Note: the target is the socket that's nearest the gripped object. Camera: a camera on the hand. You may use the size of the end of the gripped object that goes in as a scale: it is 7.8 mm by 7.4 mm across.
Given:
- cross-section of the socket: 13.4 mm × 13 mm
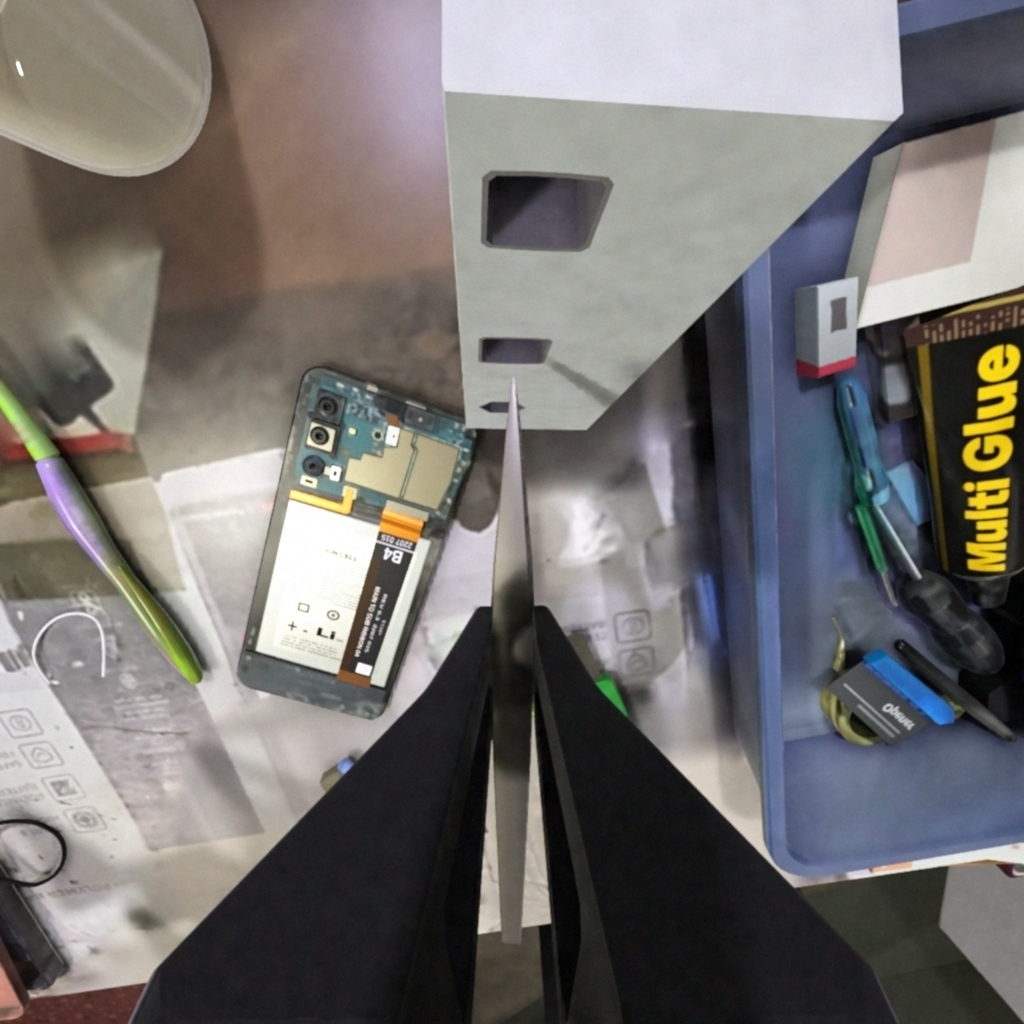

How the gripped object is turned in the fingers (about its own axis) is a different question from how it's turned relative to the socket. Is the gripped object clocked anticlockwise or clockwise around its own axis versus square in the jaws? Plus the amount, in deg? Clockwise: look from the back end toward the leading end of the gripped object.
anticlockwise, 7°

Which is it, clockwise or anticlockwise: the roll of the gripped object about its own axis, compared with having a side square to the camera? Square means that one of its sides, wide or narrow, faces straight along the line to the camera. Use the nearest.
anticlockwise

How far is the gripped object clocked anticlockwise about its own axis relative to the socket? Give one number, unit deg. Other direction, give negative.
12

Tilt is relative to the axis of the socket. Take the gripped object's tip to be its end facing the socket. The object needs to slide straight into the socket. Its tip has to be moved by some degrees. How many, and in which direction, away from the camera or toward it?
13 degrees, away from the camera.

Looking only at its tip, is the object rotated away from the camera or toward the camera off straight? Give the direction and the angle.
Toward the camera, 13°

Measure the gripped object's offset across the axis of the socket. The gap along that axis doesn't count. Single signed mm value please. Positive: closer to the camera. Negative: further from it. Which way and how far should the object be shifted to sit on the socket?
-4.7
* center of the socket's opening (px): [513, 351]
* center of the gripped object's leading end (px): [514, 377]
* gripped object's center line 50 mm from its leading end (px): [512, 613]
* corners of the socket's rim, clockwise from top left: [482, 338], [549, 339], [540, 363], [481, 362]
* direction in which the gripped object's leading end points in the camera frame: [0.00, -0.99, -0.17]
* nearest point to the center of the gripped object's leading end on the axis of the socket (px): [513, 385]
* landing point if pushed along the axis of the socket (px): [513, 342]
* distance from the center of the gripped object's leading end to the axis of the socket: 4.7 mm
